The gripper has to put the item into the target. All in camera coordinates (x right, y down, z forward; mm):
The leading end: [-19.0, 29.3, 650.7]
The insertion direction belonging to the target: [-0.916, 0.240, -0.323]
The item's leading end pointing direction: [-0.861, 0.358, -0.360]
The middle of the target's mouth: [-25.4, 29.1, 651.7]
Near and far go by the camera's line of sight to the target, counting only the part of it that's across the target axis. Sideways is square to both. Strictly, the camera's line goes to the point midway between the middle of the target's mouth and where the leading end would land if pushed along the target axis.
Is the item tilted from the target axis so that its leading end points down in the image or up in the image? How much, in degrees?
Down, 7°
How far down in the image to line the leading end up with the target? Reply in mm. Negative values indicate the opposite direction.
-2
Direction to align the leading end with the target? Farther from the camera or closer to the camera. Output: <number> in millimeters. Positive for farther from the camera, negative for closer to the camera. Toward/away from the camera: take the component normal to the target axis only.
3
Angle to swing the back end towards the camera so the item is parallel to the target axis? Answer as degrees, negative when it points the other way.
2
